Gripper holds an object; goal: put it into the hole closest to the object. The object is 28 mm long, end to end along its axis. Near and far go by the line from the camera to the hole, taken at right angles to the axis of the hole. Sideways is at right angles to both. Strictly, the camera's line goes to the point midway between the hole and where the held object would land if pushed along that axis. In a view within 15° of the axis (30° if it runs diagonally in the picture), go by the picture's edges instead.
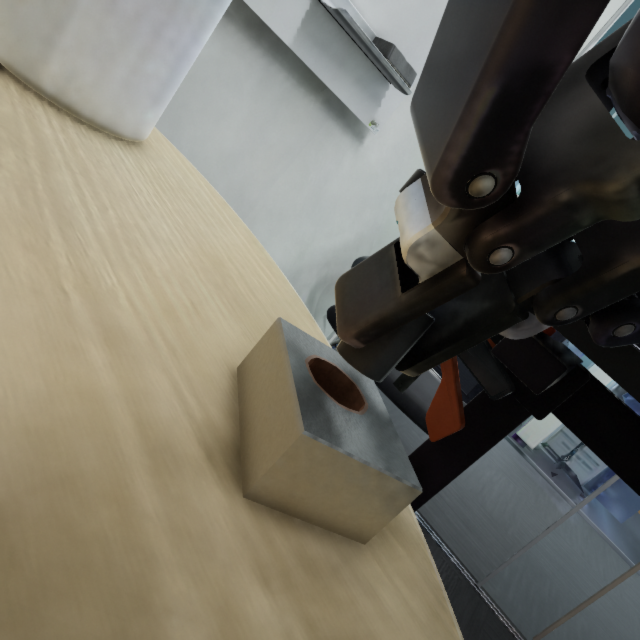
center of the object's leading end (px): (358, 364)
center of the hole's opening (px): (337, 383)
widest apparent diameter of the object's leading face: 57 px
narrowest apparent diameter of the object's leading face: 11 px
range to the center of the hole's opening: 13.8 cm
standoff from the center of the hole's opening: 8 mm
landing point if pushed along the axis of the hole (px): (339, 385)
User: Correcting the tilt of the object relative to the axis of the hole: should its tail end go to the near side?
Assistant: yes
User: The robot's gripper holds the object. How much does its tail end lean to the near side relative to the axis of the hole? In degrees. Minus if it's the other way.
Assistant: -7
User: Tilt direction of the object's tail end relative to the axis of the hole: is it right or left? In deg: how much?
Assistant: left, 5 degrees
